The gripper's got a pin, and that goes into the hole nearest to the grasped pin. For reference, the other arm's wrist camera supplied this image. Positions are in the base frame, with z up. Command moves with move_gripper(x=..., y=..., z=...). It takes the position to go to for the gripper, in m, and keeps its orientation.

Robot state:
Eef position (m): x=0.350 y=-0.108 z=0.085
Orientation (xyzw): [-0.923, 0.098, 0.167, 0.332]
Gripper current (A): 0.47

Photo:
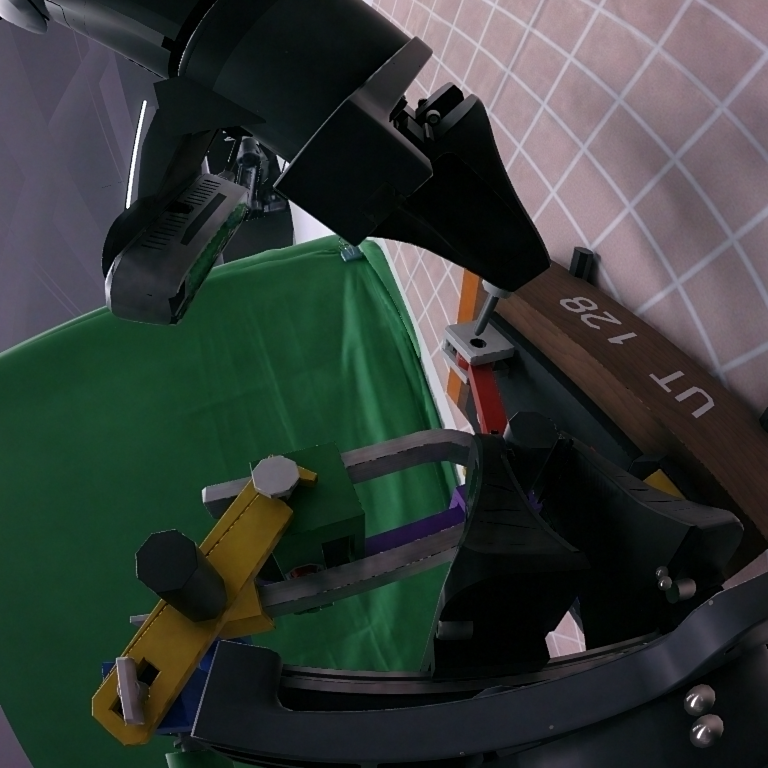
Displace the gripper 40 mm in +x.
move_gripper(x=0.390, y=-0.108, z=0.085)
